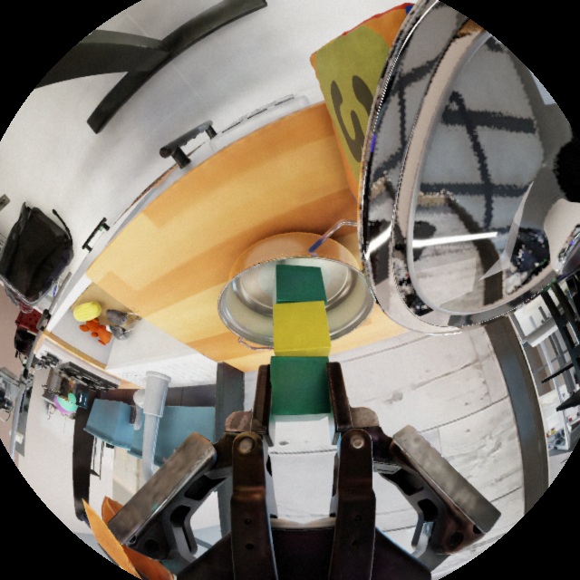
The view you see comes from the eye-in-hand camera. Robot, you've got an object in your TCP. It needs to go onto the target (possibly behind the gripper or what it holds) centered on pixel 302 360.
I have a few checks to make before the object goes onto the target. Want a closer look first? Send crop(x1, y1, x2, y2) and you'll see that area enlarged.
crop(250, 350, 390, 490)
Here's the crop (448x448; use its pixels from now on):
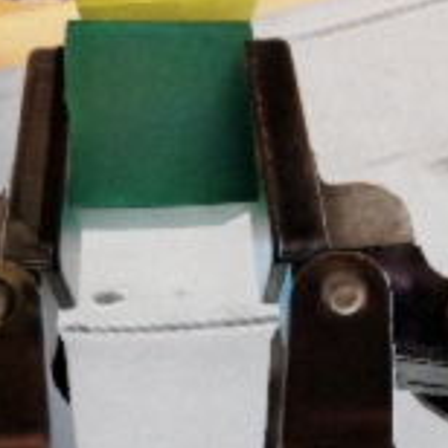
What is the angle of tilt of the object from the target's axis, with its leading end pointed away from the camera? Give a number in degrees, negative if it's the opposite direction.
1
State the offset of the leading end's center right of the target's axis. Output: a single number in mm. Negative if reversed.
-4
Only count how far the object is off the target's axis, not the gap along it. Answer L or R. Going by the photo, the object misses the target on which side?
L
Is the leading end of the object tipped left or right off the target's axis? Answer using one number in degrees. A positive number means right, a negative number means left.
0
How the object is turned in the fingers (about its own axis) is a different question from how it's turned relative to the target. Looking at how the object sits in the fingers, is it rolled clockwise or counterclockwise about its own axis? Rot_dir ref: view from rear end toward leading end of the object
Clockwise
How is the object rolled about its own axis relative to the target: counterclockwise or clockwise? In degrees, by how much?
Clockwise, 10 degrees
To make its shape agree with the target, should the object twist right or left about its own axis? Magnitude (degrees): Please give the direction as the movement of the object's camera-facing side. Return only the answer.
Left, 10 degrees
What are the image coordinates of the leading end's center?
(147, 52)
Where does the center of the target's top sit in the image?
(168, 33)
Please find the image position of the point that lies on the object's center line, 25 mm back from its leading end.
(155, 195)
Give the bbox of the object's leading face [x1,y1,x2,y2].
[57, 17, 252, 78]
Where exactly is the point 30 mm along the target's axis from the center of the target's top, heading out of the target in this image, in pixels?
(181, 204)
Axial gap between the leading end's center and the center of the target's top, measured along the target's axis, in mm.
3 mm
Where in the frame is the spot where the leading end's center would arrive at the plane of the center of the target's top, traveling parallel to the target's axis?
(146, 36)
